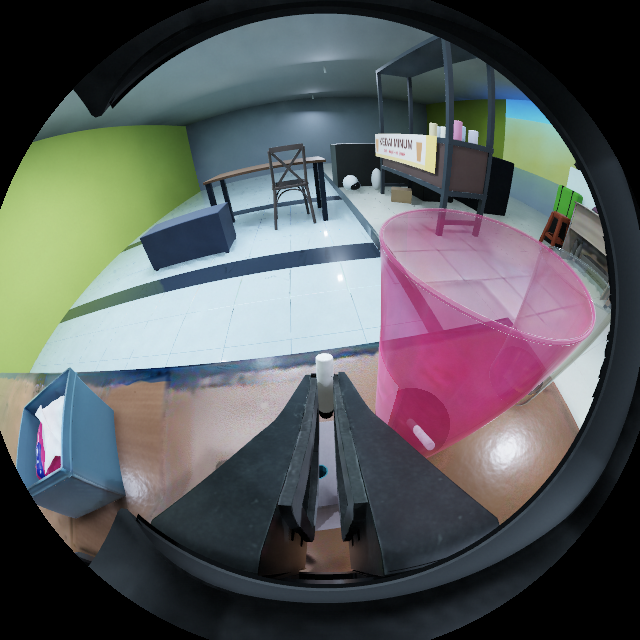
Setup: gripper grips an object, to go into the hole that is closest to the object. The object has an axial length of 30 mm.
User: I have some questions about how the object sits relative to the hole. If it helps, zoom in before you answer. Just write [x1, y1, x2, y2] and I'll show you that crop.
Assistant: [250, 320, 420, 490]
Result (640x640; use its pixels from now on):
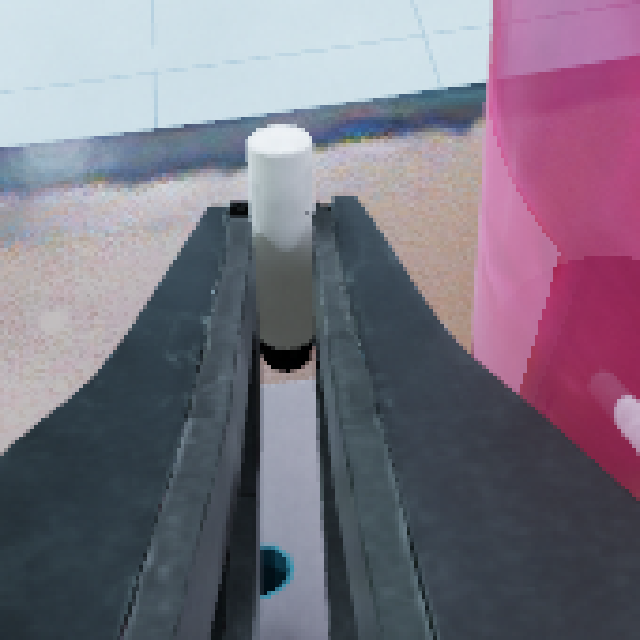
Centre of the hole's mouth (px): [258, 570]
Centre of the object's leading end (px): [286, 366]
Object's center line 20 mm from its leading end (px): [281, 224]
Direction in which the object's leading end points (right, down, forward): [0.04, 0.95, 0.30]
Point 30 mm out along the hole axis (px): [249, 416]
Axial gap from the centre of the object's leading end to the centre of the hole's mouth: 32.2 mm
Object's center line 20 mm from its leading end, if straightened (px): [283, 221]
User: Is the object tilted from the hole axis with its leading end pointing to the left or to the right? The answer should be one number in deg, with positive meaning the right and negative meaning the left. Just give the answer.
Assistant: 1
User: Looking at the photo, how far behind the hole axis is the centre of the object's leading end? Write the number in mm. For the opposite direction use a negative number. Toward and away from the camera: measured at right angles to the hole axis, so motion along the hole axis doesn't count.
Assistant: 6.1
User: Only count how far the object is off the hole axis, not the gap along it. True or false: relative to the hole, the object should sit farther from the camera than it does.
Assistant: False
